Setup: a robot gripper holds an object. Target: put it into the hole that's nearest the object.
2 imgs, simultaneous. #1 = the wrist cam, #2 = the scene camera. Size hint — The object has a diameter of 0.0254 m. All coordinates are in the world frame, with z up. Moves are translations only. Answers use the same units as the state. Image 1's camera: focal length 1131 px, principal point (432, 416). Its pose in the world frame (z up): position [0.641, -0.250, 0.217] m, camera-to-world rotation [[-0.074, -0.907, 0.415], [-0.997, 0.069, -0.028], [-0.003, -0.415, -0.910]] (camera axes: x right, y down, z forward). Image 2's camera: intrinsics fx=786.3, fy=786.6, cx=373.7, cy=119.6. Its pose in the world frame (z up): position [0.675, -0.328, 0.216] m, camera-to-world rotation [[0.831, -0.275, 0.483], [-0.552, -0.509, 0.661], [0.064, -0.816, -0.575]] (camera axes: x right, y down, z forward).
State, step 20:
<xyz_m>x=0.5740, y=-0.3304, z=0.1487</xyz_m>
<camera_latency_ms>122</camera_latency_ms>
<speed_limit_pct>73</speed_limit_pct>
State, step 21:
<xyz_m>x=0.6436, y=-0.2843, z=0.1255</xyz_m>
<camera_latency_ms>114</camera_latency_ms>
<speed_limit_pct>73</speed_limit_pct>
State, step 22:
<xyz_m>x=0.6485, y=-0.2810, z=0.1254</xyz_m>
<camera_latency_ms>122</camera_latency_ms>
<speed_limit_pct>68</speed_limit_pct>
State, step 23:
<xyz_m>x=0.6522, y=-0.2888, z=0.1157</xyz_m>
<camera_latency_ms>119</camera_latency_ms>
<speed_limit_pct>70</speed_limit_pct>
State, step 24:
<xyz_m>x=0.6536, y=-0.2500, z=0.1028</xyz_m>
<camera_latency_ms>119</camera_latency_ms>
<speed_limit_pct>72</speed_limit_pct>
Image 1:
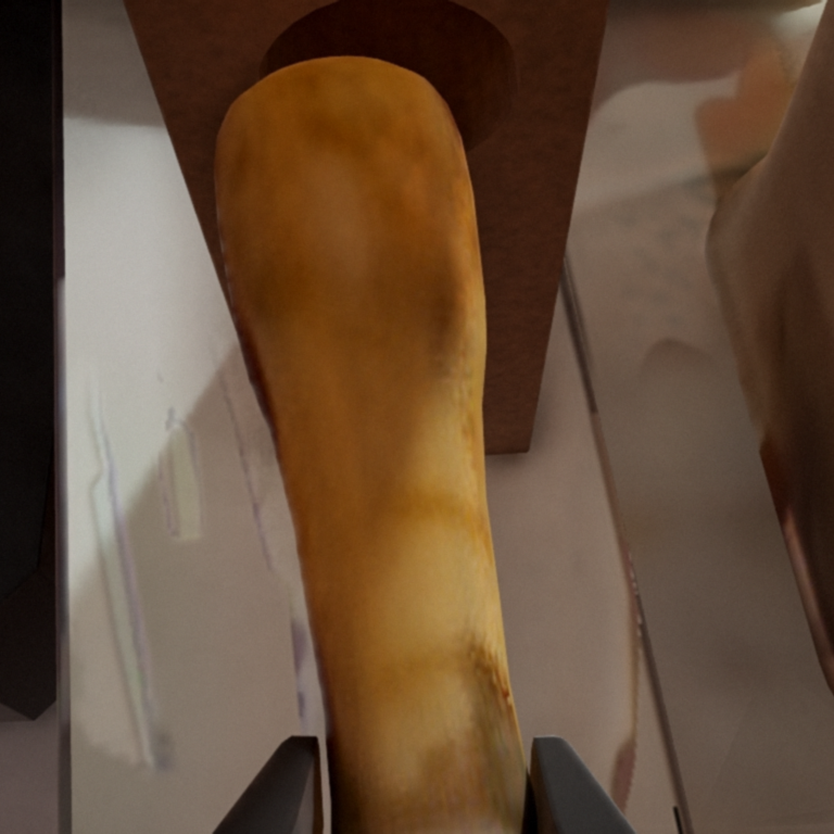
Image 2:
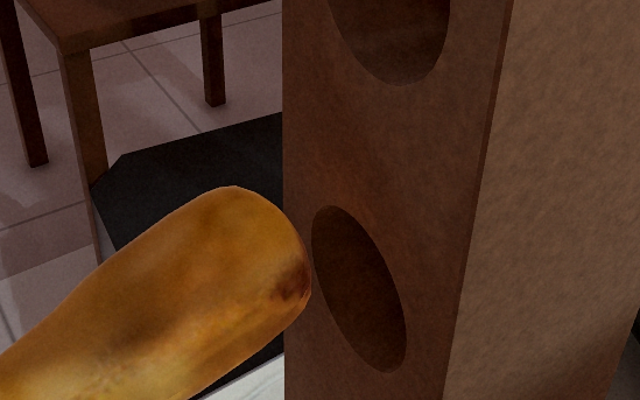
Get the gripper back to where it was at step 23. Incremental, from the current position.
x=-0.0014, y=-0.0388, z=0.0129
